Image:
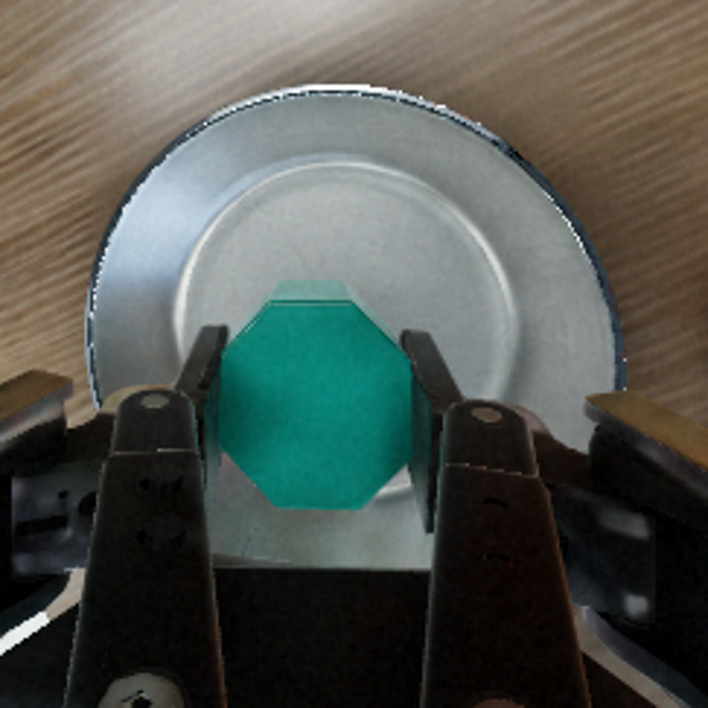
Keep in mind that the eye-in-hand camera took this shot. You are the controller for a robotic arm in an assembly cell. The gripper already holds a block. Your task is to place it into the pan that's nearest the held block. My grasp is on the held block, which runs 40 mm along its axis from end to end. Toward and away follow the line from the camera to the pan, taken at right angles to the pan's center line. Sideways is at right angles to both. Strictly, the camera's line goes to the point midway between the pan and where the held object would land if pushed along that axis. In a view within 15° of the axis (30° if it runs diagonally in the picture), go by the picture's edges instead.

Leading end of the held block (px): (314, 357)
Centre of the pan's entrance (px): (328, 351)
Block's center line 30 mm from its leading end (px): (314, 389)
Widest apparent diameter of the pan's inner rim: 535 px
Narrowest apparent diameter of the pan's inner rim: 493 px
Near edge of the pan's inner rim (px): (429, 112)
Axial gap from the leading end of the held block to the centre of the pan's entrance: 9 mm
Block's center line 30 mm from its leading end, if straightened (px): (292, 406)
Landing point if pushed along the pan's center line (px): (319, 346)

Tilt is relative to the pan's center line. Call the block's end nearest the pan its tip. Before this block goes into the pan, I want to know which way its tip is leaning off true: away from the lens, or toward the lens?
Away from the lens

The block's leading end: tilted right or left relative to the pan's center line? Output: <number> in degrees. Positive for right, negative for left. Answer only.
-5.3

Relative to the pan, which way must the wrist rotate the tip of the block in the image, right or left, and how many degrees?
Right, 5.3 degrees
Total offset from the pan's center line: 3 mm
